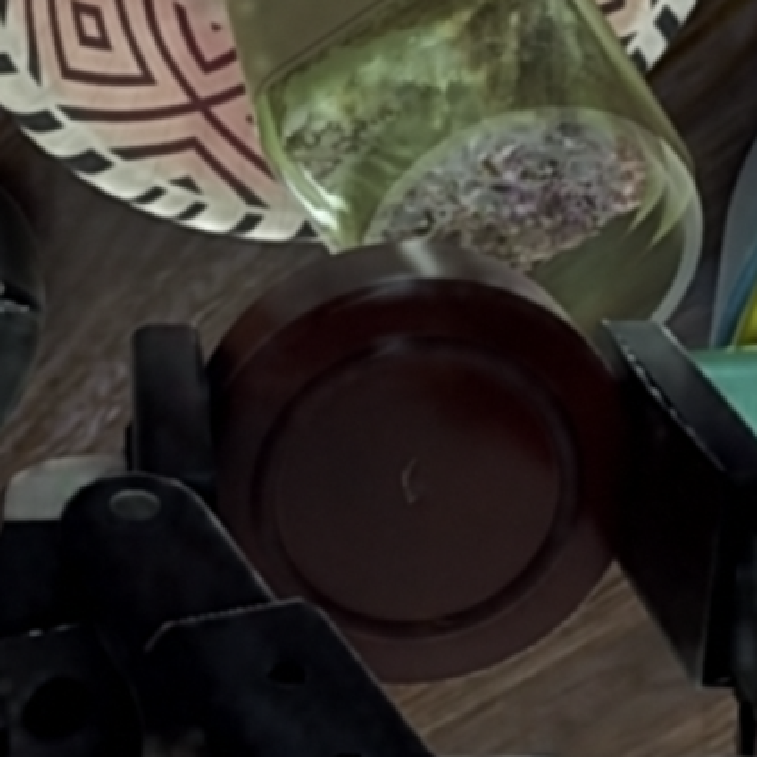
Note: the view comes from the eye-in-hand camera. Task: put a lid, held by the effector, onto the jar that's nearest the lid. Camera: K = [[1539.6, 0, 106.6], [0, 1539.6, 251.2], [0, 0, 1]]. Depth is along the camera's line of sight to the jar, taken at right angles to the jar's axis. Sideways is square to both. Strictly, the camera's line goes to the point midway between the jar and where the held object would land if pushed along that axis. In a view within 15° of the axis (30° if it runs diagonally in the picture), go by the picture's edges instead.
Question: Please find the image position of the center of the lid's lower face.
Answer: (393, 440)
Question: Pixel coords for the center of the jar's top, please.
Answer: (529, 260)
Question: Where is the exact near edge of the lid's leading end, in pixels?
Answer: (312, 259)
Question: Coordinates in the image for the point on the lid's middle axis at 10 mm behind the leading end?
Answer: (411, 483)
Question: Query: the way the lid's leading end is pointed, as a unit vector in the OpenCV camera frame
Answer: [-0.01, -0.32, 0.95]
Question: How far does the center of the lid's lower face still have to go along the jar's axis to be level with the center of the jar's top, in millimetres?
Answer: 16 mm
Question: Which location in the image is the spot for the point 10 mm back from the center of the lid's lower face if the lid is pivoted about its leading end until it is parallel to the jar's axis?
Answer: (412, 502)
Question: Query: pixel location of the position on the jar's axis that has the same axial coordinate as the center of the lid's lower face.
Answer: (570, 342)
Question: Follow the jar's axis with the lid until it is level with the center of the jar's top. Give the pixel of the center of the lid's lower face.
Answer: (366, 354)
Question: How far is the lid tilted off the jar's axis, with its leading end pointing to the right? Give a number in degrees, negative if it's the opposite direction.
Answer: -4
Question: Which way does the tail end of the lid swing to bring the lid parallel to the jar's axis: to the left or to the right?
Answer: left
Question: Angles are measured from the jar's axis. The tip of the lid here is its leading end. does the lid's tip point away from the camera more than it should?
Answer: yes
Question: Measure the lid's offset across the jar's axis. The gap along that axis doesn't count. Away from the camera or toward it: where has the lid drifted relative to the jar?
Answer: Away from it
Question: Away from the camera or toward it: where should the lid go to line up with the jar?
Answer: Toward it
